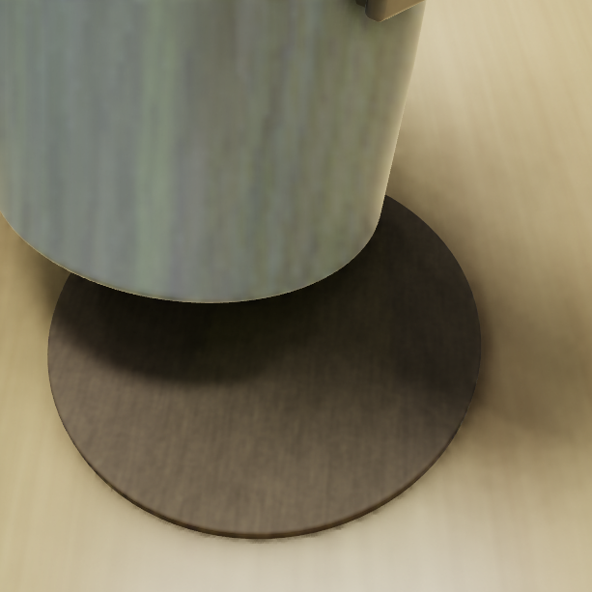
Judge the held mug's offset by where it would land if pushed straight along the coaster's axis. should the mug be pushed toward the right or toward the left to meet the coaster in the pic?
toward the right
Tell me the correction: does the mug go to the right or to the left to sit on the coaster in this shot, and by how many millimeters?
To the right, 12.2 millimeters
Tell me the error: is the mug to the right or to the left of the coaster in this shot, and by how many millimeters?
To the left, 12.2 millimeters
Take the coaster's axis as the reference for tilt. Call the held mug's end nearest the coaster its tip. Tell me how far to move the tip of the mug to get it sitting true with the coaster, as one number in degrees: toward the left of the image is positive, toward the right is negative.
-12°
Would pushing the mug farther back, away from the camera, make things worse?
Yes
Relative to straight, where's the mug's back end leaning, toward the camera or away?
It's leaning away from the camera.
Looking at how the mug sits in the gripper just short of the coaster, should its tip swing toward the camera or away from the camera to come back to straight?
Its tip should swing 11° away from the camera.
